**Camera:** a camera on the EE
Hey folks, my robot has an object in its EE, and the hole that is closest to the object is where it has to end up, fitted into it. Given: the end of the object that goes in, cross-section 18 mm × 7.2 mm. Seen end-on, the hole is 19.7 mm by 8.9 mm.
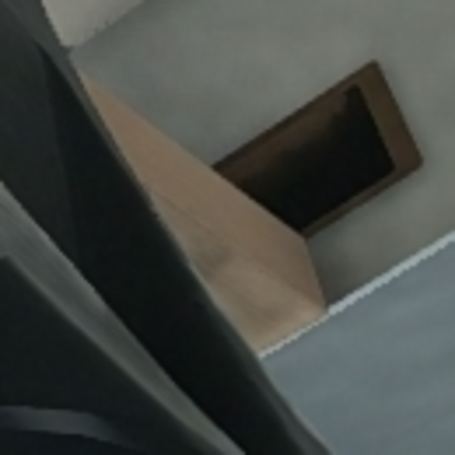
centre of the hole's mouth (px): [272, 192]
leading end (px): [221, 330]
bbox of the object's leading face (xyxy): [118, 236, 331, 423]
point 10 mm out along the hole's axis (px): [199, 137]
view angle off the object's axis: 41°

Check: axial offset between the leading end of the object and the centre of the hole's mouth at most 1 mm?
yes
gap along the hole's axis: 0.7 mm
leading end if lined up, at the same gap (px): [267, 188]
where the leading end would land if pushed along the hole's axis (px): [226, 333]

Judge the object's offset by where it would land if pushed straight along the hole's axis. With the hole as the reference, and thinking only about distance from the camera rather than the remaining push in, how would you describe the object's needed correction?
Further from the camera

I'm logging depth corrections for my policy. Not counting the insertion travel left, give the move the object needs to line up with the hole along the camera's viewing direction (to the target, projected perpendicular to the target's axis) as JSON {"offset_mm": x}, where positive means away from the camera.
{"offset_mm": 4.0}

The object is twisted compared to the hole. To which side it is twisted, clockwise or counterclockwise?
Clockwise

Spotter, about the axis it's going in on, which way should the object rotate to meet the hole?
Counterclockwise
